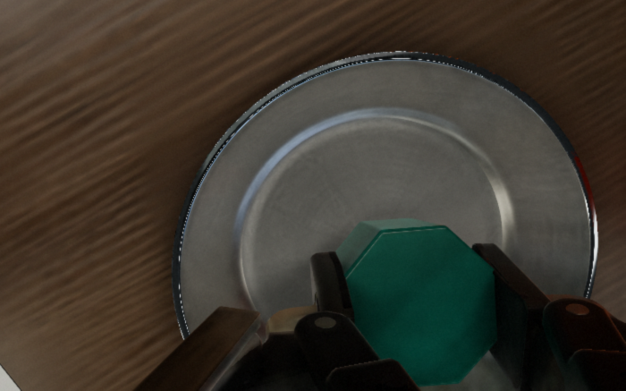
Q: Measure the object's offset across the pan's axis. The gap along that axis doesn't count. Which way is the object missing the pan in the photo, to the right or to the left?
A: It's missing it to the left.

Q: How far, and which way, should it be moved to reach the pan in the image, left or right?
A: 2 mm right

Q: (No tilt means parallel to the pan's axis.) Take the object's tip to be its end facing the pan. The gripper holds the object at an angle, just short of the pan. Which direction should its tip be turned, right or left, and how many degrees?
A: Left, 5 degrees

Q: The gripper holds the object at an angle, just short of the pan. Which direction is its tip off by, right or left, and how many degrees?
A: Right, 5 degrees

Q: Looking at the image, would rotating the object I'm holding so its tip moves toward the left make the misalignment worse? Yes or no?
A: No

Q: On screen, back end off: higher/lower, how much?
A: Higher, 14°
